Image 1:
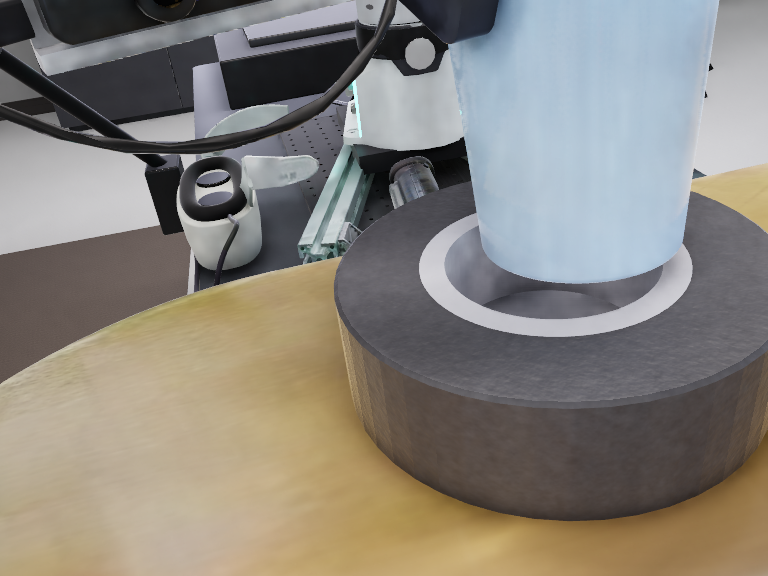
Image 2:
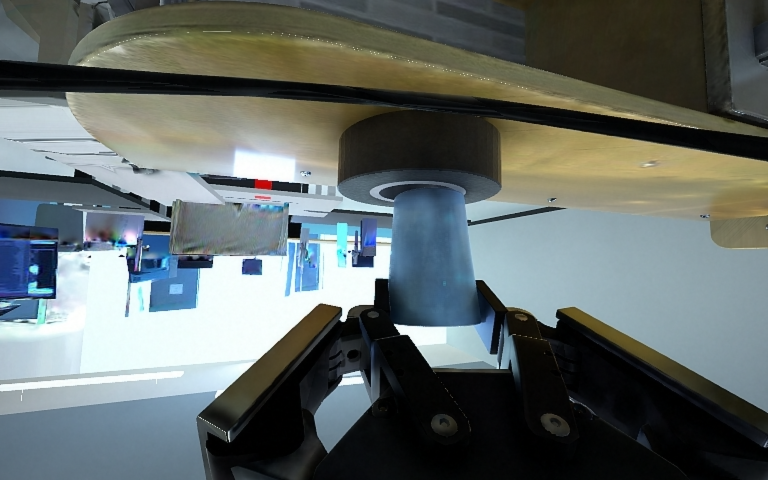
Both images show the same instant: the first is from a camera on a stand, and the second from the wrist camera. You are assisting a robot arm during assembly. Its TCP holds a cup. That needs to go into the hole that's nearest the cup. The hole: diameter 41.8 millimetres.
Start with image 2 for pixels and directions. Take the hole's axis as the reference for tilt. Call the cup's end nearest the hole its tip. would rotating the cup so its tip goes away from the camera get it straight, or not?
no
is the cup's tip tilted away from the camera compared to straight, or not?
yes
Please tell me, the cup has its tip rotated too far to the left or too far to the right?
Too far to the left.
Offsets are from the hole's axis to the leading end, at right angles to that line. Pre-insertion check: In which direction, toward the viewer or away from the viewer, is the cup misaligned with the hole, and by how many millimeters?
Away from the viewer, 1.9 mm
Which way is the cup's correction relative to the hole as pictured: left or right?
Left
